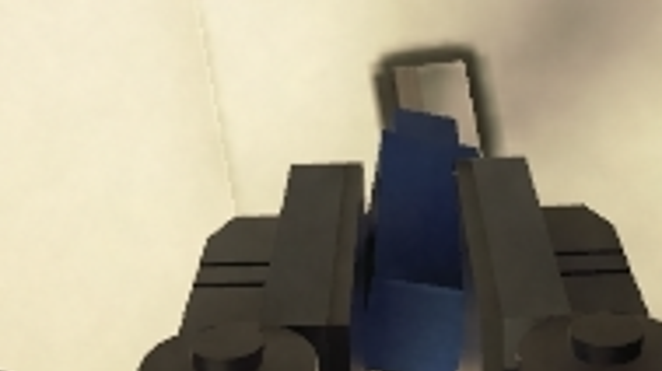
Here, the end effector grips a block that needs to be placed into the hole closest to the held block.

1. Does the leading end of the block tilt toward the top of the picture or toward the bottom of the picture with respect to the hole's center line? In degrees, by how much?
11° up

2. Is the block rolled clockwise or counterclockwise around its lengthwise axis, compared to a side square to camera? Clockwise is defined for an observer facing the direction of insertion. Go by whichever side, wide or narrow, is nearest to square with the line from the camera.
clockwise

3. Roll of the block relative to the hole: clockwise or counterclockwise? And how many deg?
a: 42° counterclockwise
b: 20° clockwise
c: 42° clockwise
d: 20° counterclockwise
b

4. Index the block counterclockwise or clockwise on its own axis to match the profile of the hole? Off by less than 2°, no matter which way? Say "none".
counterclockwise

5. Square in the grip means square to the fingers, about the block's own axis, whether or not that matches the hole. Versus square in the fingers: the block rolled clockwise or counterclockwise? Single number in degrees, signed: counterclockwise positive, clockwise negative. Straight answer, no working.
-11

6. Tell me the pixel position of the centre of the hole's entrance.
(442, 154)

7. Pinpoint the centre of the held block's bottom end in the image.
(411, 191)

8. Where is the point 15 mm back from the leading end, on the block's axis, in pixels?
(413, 266)

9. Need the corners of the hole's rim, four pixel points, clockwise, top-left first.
(390, 70), (466, 62), (494, 238), (419, 244)

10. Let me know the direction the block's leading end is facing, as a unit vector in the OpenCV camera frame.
[0.00, -0.35, 0.94]

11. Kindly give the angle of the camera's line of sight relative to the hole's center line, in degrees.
20

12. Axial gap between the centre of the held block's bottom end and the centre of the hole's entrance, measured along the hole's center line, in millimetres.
13 mm

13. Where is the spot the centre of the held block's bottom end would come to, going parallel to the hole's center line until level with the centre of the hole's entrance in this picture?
(442, 157)
